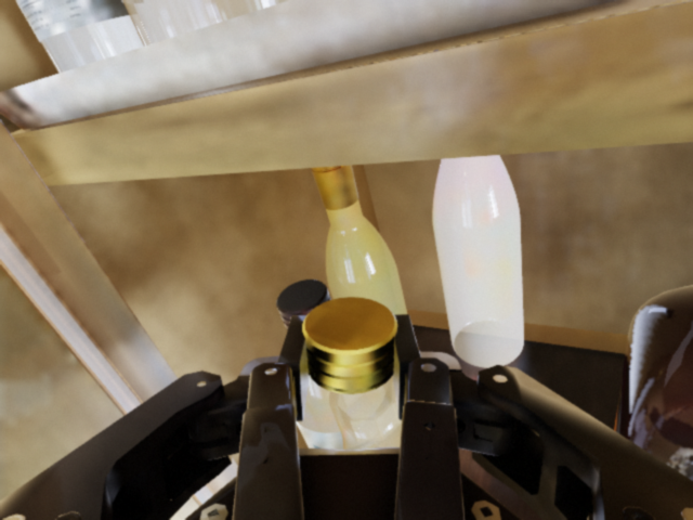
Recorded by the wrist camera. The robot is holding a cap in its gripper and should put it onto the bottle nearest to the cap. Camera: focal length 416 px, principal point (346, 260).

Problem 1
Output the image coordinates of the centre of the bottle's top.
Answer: (364, 392)
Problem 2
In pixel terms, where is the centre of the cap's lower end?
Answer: (351, 361)
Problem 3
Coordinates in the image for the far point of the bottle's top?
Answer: (355, 366)
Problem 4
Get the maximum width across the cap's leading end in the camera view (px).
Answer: 91 px
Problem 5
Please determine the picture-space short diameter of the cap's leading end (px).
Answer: 61 px
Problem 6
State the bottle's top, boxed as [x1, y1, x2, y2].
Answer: [329, 363, 400, 424]
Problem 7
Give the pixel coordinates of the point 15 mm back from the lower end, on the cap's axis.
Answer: (350, 329)
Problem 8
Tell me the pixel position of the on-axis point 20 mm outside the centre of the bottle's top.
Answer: (353, 360)
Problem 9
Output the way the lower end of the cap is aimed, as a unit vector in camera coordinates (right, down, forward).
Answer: [0.04, 0.89, 0.46]
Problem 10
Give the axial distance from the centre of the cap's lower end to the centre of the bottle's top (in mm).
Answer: 29.7 mm
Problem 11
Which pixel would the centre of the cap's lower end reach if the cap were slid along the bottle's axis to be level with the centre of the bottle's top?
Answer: (368, 410)
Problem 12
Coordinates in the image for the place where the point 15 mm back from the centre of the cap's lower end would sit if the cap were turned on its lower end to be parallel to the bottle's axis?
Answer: (341, 332)
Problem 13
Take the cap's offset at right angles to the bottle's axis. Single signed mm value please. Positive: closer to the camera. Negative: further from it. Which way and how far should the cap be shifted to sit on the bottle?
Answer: -9.6
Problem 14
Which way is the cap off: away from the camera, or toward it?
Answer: toward
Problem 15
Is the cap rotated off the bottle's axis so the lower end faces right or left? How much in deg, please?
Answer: Left, 13°
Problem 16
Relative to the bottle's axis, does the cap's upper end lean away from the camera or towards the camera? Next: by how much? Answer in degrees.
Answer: Away, 2°
